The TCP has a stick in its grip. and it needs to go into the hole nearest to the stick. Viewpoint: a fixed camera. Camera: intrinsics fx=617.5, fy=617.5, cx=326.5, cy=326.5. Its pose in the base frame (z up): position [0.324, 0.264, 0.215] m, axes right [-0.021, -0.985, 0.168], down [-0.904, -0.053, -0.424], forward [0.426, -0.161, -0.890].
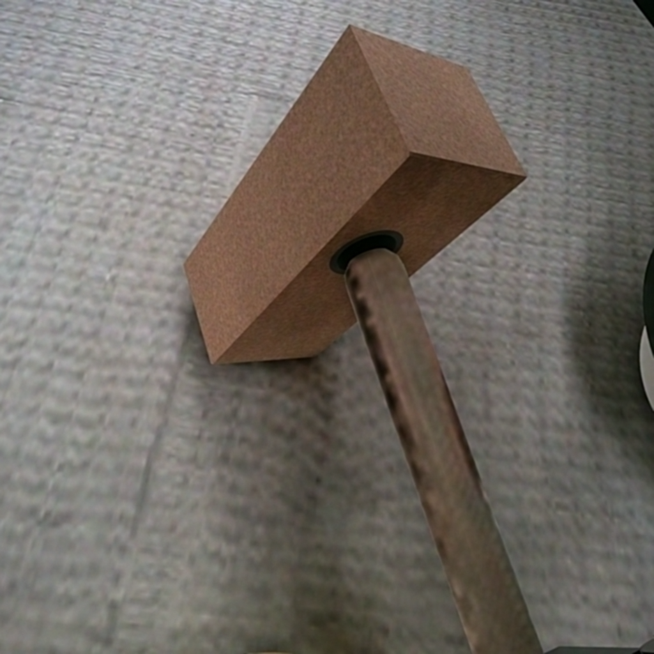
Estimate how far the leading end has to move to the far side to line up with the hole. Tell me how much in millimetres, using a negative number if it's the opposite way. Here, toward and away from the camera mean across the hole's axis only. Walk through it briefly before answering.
Leading end at (368, 257), hole at (366, 253)
Gap along the axis ≈ 1.2 mm
Pushed straight in, it lands at (366, 253)
Its miss has a component of 0.7 px to the far side
Scale that way ≈ 1.58 px/mm
Offset = 0.7 / 1.58 = 0.4 mm
Final answer: -0.4
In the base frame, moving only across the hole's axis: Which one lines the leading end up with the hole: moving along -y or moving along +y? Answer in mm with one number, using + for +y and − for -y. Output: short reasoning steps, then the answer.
Move right ≈ 0.0 mm, along [0.28, -0.87, 0.41]
Move to the far side ≈ -0.4 mm, along [0.12, -0.39, -0.91]
y: 0.0 × -0.87 + -0.4 × -0.39 = 0.2 mm
Final answer: 0.2
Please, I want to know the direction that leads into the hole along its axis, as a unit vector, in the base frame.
[0.95, 0.30, 0.00]
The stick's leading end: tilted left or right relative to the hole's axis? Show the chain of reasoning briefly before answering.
Leading end at (368, 257)
50 mm back along its center line: (429, 432)
If it were straight, that would be at (438, 427)
The difference has a component of 9.8 px left
At about 3.98 px/mm, that's 9.8 / 3.98 = 2.5 mm
Its tail end leans asin(2.5 / 50) = 3° that way, so its leading end points right
Final answer: right
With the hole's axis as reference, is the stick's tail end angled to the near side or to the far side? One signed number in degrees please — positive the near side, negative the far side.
-8
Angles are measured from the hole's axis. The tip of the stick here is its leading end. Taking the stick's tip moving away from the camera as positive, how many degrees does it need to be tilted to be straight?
8°
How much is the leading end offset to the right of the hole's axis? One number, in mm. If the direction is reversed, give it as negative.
0.0
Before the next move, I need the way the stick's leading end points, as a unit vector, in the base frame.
[0.94, 0.31, 0.14]
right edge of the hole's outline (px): (396, 240)
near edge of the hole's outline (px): (361, 239)
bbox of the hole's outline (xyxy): [336, 234, 396, 270]
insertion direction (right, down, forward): [-0.32, -0.88, 0.36]
